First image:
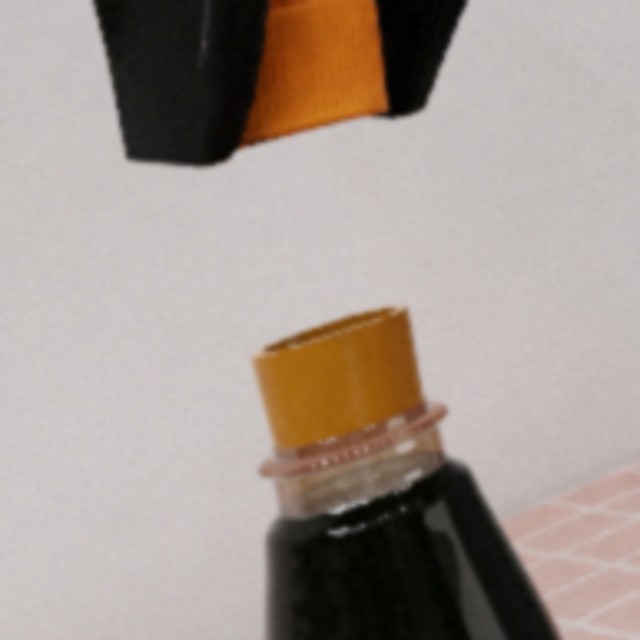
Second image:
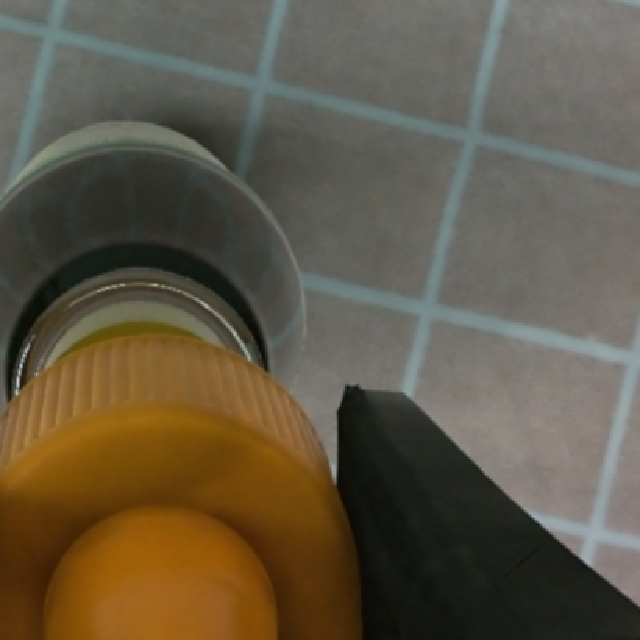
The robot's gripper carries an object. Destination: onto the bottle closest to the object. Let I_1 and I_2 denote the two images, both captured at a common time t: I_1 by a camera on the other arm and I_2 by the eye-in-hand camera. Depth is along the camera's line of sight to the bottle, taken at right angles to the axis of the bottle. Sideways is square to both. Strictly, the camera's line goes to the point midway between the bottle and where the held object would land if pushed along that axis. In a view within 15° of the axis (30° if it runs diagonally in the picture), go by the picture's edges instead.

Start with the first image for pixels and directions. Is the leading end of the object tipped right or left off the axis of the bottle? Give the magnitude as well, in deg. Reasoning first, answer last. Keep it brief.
Leading end at (285, 136)
10 mm back along its center line: (279, 75)
If it were straight, that would be at (277, 76)
The difference has a component of 2.5 px right
At about 6.96 px/mm, that's 2.5 / 6.96 = 0.4 mm
Its back end leans asin(0.4 / 10) = 2° that way, so its leading end points left
Final answer: 2° left

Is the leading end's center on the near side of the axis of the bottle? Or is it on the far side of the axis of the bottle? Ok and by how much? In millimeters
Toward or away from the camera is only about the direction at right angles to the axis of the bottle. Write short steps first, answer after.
The first image: leading end at (285, 136), bottle at (328, 329)
The second image: leading end at (153, 512), bottle at (141, 436)
Let g be the gap along the axis, d the offset away from the first image's camera, and s the offset to the right in the first image
s ≈ -1.5 mm
In the first image it looks 32.7 mm out along the axis: 1.0 g + 0.09 d = 32.7
In the second image it looks 6.3 mm out along the axis: 0.27 g - 0.69 d + 0.68 s = 6.3
Solving: g = 32.5 mm, d = 2.1 mm
Final answer: 2.1 mm to the far side

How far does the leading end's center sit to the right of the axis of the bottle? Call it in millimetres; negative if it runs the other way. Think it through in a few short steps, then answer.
Leading end at (285, 136), bottle at (328, 329)
Gap along the axis ≈ 32.6 mm
Pushed straight on, it lands at (318, 331)
Its miss has a component of 10.0 px left
Scale that way ≈ 6.6 px/mm
Offset = 10.0 / 6.6 = 1.5 mm
Final answer: -1.5

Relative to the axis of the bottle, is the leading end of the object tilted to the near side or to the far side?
Far side
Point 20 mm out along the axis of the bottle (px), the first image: (307, 209)
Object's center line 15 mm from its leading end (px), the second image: (160, 590)
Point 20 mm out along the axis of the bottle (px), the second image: (147, 495)
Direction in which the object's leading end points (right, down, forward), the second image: [-0.01, -0.04, 1.00]
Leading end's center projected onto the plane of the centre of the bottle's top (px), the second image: (143, 413)
